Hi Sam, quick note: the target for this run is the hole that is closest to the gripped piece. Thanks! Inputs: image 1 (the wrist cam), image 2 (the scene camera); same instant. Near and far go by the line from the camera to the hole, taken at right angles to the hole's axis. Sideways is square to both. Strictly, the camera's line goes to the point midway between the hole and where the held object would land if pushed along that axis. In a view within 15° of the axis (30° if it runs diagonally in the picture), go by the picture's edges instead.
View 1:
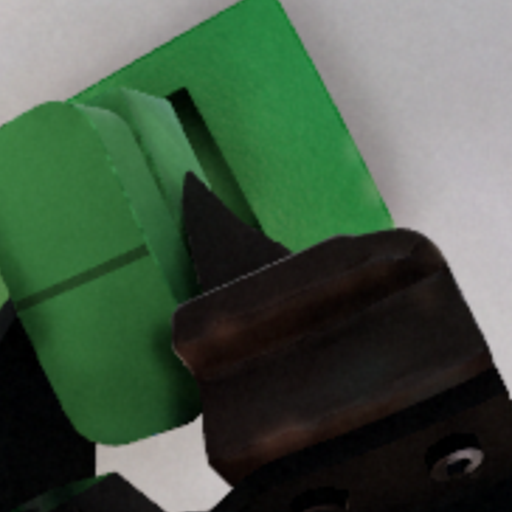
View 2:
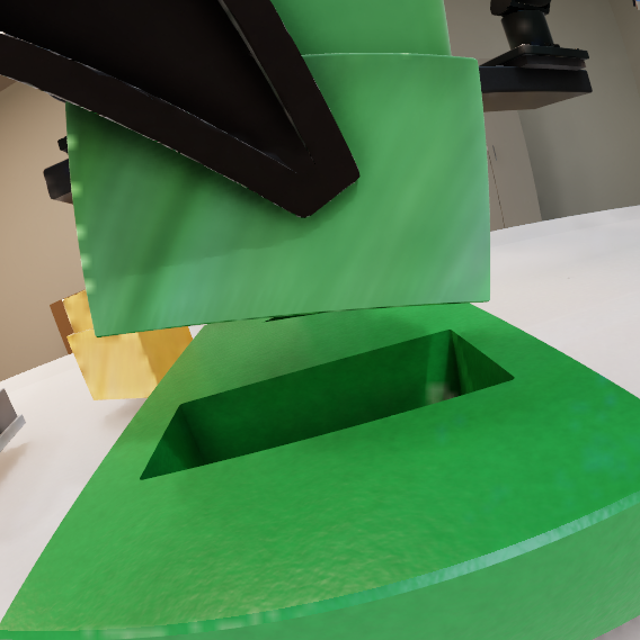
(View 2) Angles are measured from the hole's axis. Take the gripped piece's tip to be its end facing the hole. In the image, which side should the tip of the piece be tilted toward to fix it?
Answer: Right
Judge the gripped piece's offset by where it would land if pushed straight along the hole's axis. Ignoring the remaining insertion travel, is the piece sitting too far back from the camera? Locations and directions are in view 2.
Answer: Yes.
